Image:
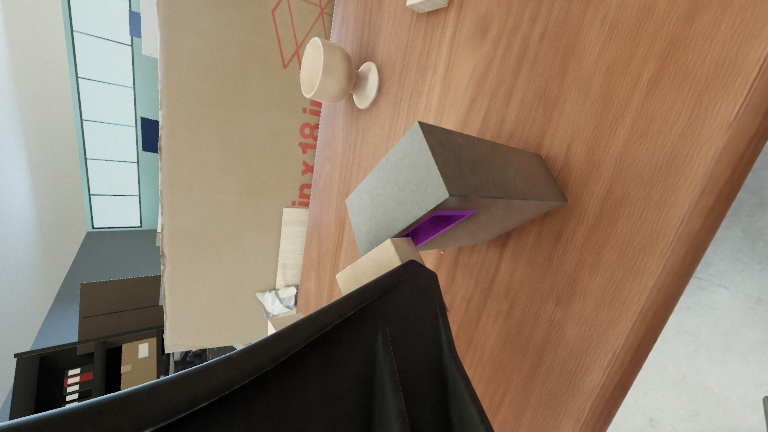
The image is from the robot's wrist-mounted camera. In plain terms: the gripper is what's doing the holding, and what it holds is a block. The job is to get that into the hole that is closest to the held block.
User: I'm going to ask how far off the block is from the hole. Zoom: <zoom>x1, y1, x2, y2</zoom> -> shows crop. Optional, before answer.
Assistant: <zoom>180, 30, 520, 370</zoom>
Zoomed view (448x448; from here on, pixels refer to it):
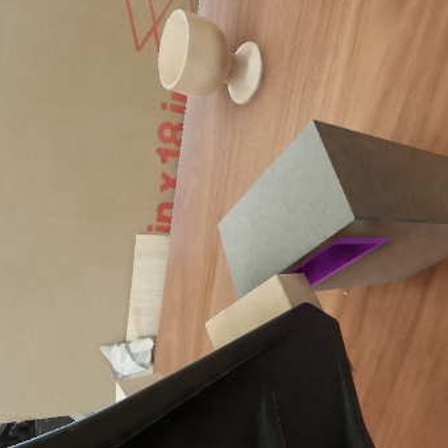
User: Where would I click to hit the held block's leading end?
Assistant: [253, 297]
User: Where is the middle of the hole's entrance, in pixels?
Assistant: [319, 268]
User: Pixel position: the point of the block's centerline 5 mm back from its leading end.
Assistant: [261, 313]
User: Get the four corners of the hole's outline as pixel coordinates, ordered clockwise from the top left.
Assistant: [265, 291], [334, 244], [378, 243], [308, 286]
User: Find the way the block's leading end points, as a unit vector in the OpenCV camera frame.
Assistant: [-0.42, -0.85, 0.32]
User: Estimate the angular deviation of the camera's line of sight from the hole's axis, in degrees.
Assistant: 75
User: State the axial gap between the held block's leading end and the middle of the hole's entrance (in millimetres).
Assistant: 3.4
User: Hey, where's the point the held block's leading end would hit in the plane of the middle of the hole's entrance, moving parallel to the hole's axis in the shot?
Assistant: [250, 286]
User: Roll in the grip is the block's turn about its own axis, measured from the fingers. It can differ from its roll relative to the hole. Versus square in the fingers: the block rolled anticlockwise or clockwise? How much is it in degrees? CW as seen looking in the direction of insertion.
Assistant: 6° clockwise
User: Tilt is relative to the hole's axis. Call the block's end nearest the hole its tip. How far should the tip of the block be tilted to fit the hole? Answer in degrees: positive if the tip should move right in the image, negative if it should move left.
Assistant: +8°
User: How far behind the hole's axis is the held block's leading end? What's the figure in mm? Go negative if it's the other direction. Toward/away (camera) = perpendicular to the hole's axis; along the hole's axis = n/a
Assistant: -4.5
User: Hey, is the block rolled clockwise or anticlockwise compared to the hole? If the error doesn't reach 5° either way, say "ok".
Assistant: clockwise
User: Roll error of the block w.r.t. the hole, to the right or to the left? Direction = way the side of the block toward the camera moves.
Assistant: right
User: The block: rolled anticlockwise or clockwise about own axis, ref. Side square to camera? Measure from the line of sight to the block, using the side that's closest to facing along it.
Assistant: anticlockwise
